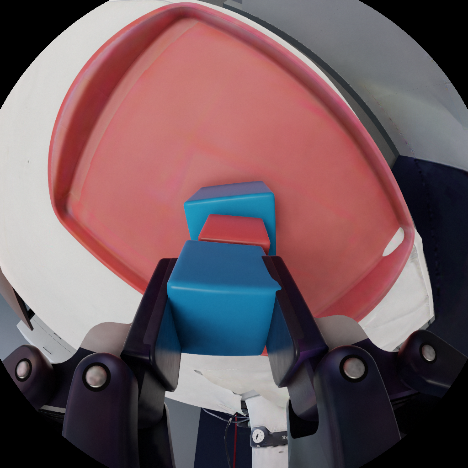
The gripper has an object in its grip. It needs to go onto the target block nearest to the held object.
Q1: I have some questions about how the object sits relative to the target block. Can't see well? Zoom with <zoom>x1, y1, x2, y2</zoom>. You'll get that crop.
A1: <zoom>140, 220, 330, 410</zoom>
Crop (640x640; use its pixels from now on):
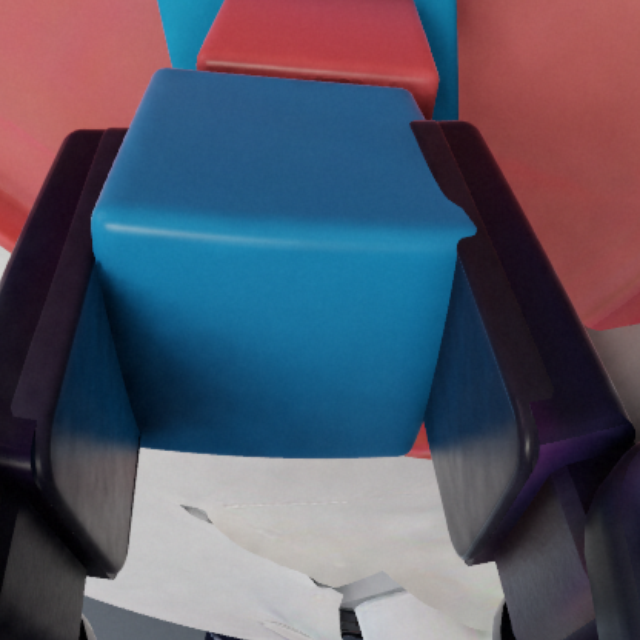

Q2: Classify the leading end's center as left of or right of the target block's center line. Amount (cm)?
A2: left, 0.42 cm

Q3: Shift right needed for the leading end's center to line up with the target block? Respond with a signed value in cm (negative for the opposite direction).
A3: 0.42

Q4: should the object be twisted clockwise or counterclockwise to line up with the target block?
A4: counterclockwise

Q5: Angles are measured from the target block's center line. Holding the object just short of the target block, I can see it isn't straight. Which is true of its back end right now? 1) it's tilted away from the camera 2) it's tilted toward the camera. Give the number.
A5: 2

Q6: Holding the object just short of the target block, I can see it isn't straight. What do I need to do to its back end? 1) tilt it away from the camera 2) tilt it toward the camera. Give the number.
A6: 1

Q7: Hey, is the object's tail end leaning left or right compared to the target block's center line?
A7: right

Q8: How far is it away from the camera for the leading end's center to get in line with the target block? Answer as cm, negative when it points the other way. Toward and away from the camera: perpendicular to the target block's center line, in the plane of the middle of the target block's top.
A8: 0.00
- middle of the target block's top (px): x=309, y=168
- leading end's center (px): x=273, y=185
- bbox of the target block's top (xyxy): [194, 54, 443, 257]
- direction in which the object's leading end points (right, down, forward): [-0.07, -0.33, 0.94]
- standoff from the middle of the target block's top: 0.45 cm
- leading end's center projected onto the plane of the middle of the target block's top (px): x=276, y=164
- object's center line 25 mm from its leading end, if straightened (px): x=249, y=351
